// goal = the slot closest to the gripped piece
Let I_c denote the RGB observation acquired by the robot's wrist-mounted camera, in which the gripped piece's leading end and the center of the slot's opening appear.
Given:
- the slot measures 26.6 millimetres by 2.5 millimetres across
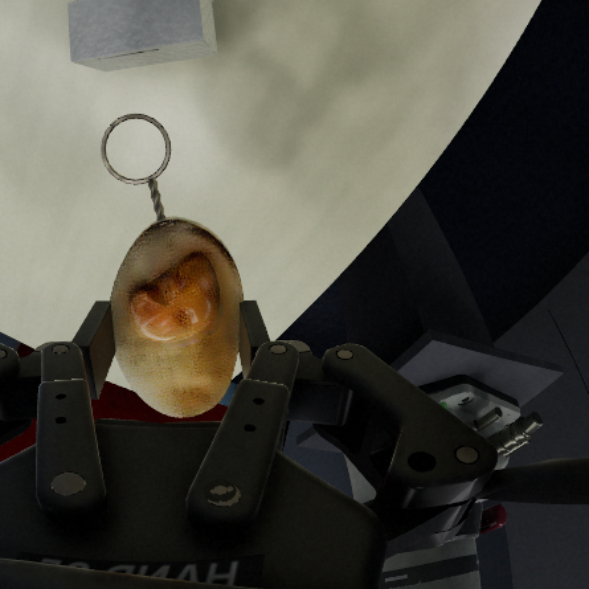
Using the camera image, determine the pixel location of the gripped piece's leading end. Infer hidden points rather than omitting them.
[132, 113]
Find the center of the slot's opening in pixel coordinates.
[127, 54]
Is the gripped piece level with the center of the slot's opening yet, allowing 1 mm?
no
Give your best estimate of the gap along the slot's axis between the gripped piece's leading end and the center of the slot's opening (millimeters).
25.1
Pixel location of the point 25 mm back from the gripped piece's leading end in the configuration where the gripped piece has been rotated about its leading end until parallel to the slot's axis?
[139, 182]
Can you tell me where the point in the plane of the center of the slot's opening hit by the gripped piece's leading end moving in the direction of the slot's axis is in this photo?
[126, 46]
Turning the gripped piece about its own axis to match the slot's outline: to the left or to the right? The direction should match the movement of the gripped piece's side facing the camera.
left
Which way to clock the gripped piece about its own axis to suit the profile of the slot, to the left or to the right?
left
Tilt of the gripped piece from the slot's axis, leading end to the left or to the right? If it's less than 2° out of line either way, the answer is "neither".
neither
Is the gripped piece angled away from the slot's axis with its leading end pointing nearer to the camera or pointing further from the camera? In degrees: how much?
1° nearer
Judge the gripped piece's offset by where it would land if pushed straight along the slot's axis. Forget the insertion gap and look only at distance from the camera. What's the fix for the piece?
Move it away from the camera.
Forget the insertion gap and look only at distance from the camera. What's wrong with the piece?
Too close to the camera.
